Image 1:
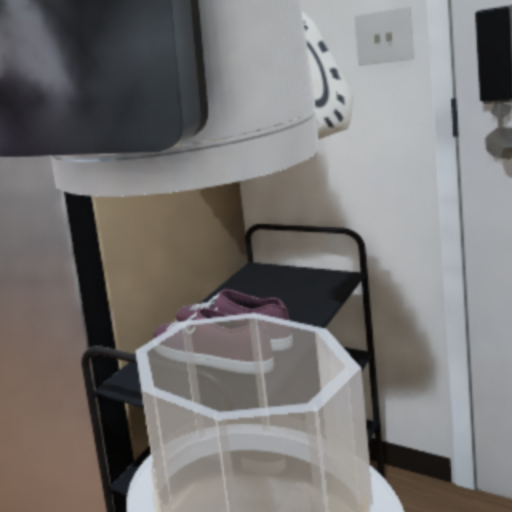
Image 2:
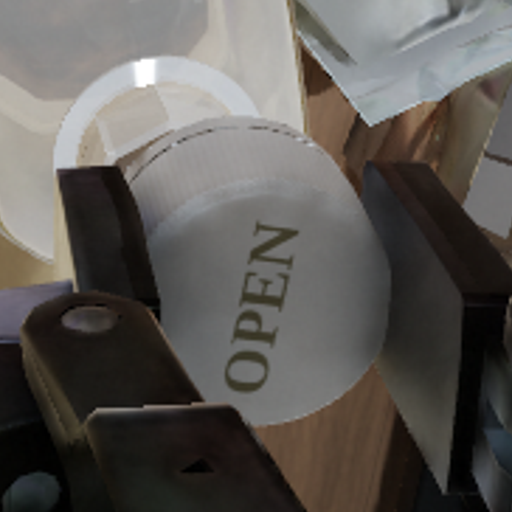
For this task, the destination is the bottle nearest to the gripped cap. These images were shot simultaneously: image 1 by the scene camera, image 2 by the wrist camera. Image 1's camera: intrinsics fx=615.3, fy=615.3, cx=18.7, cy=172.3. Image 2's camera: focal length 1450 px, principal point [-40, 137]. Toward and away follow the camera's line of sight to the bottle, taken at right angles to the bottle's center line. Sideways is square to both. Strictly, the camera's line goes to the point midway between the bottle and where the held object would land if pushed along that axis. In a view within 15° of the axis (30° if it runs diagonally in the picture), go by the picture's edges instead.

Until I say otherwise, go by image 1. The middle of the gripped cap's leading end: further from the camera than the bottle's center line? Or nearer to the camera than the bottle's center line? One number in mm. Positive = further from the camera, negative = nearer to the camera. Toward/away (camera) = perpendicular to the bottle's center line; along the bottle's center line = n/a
+4.1

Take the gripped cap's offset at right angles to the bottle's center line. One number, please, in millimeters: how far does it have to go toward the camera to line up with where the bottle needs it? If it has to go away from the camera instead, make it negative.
+4.1 mm

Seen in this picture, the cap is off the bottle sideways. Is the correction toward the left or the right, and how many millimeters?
Toward the right, 3.8 mm

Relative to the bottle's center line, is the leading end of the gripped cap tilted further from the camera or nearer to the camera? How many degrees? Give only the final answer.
further, 0.4°

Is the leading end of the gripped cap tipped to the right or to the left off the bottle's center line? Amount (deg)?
right, 0.6°

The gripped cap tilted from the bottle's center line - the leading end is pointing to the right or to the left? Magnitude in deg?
right, 0.6°

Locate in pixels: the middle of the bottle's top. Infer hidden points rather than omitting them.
[238, 358]

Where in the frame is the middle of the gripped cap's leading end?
[179, 163]

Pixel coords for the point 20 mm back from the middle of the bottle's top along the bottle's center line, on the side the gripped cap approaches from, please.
[218, 199]

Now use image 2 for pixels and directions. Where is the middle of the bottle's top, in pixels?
[179, 207]

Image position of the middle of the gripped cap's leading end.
[228, 236]

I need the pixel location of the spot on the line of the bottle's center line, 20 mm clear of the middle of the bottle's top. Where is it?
[202, 262]

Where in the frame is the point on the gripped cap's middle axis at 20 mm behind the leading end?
[259, 303]

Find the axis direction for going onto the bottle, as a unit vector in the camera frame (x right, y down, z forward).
[0.00, -0.31, 0.95]

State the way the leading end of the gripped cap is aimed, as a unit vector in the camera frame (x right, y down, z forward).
[0.01, -0.30, 0.95]

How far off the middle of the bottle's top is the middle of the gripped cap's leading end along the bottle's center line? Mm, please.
23.9 mm

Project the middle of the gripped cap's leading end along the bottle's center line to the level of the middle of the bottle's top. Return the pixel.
[198, 172]

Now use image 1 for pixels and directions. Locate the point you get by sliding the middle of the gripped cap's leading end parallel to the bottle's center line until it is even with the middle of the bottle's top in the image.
[204, 343]

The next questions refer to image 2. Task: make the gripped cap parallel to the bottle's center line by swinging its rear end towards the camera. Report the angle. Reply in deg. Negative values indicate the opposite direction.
-0.6
